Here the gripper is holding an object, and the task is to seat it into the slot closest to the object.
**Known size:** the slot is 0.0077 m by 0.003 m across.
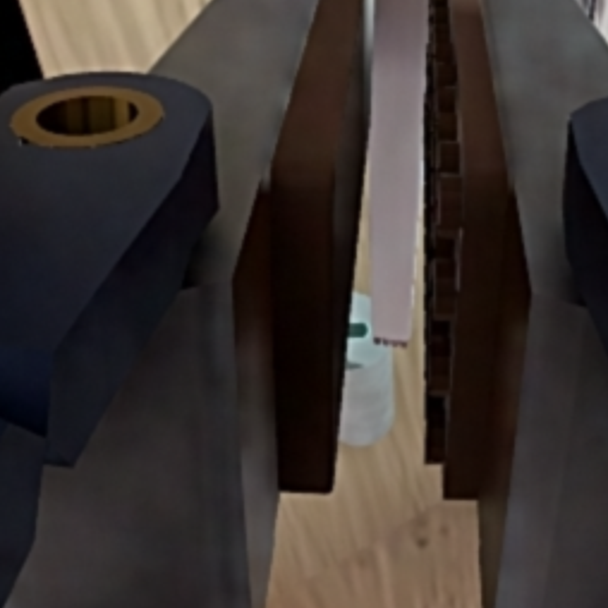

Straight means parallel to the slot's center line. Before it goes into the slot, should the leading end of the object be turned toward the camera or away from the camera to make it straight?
toward

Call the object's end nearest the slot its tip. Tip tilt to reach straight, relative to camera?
2.4° toward the camera.

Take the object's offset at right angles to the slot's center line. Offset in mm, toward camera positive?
10.1 mm

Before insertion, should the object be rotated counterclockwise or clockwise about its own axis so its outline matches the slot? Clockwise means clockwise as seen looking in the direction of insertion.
counterclockwise

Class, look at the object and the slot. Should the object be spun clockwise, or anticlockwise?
anticlockwise
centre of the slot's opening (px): (347, 330)
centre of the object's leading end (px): (390, 343)
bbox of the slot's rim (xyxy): [327, 322, 368, 338]
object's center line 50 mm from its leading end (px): (394, 220)
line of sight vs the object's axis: 18.5 degrees
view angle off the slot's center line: 21.6 degrees
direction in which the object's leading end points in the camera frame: [-0.04, 0.45, 0.89]
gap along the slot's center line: 17.8 mm
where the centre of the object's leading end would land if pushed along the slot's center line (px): (392, 377)
